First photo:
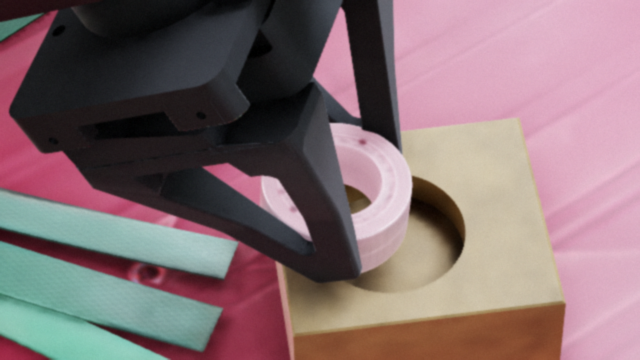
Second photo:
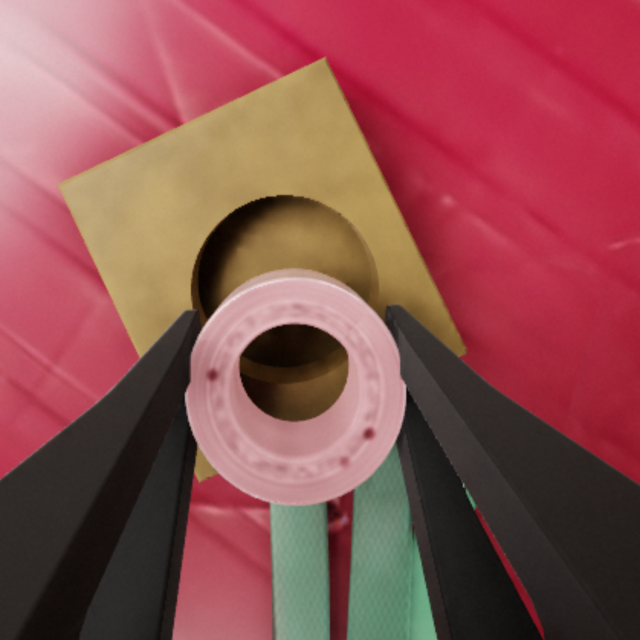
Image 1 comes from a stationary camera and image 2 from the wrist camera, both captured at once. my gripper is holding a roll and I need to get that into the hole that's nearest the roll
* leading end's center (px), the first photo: (333, 217)
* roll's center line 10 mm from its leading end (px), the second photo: (294, 378)
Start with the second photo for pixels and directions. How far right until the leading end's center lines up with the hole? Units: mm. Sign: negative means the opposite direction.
0
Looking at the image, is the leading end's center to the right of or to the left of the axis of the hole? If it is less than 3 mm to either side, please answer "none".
none
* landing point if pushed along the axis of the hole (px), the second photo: (293, 359)
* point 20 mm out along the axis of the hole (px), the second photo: (286, 312)
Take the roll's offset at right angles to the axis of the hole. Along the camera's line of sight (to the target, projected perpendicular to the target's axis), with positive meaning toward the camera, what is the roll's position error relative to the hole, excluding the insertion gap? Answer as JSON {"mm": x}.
{"mm": -16}
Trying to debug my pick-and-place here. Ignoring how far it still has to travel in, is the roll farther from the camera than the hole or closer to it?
Farther
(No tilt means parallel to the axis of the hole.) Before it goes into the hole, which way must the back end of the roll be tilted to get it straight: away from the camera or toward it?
The back end must be tilted 4° away from the camera.
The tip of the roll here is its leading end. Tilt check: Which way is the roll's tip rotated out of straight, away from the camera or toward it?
The tip is rotated 4° away from the camera.
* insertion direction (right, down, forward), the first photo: [0.02, 0.63, 0.77]
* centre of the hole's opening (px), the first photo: (389, 231)
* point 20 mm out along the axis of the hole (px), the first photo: (389, 186)
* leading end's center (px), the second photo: (293, 363)
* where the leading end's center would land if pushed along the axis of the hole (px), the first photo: (333, 223)
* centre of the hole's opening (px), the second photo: (285, 289)
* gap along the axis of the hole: 3 mm
